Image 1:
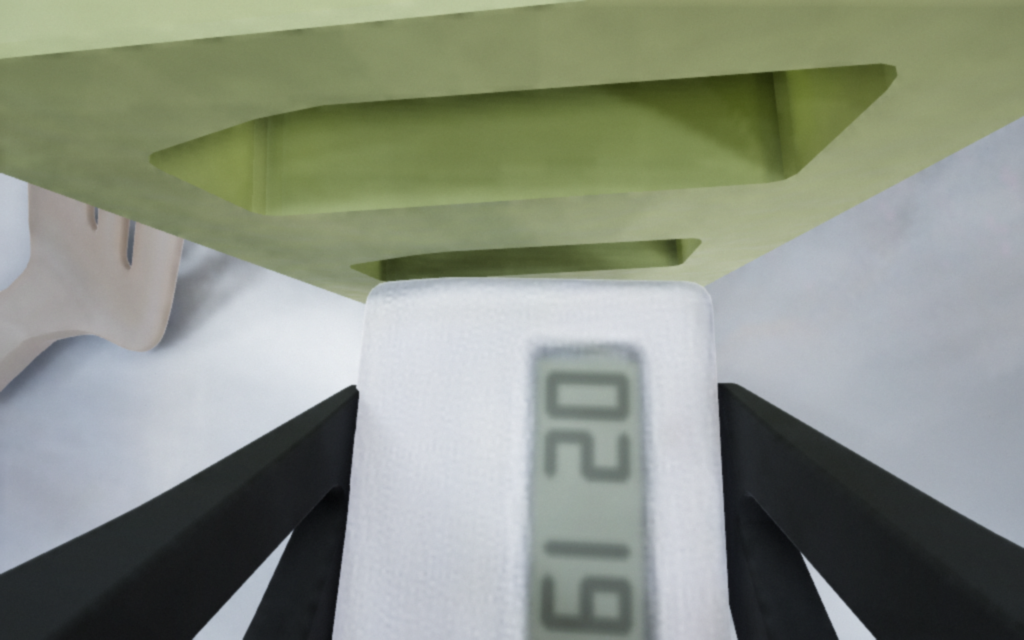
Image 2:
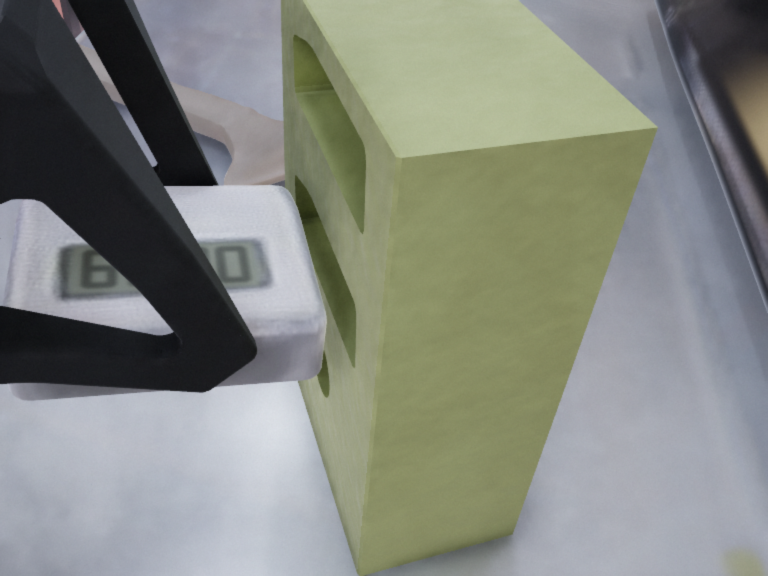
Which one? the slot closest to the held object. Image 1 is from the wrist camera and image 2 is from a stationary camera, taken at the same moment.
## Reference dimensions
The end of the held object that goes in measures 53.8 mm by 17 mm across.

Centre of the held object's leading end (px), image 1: (535, 288)
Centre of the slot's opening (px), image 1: (522, 262)
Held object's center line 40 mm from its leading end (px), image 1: (528, 555)
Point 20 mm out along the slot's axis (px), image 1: (527, 386)
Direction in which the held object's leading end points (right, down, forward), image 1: [0.04, -0.98, 0.20]
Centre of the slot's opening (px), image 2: (322, 257)
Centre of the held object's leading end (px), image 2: (305, 266)
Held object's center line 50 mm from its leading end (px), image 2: (66, 276)
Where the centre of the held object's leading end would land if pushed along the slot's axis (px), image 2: (324, 263)
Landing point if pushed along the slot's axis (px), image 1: (534, 262)
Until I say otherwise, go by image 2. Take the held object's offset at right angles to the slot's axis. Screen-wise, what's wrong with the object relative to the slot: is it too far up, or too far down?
It's too far down on the screen.
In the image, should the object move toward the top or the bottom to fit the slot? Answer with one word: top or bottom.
top
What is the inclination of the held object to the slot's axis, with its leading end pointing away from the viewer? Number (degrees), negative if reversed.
0
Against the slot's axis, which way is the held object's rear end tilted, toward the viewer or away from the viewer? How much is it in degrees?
0 deg
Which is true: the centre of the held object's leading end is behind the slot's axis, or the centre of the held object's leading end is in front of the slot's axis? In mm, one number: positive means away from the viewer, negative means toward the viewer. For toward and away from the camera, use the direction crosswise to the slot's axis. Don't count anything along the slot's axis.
-1
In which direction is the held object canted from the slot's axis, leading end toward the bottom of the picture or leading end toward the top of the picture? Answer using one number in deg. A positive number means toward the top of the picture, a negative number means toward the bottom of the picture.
-6
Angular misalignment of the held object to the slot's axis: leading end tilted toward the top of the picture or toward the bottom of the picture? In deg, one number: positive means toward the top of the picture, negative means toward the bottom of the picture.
-6
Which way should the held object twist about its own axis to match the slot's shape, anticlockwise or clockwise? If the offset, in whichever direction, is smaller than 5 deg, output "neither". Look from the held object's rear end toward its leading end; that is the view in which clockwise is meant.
neither
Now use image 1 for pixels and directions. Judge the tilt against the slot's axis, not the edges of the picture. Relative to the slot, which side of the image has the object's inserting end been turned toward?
Right
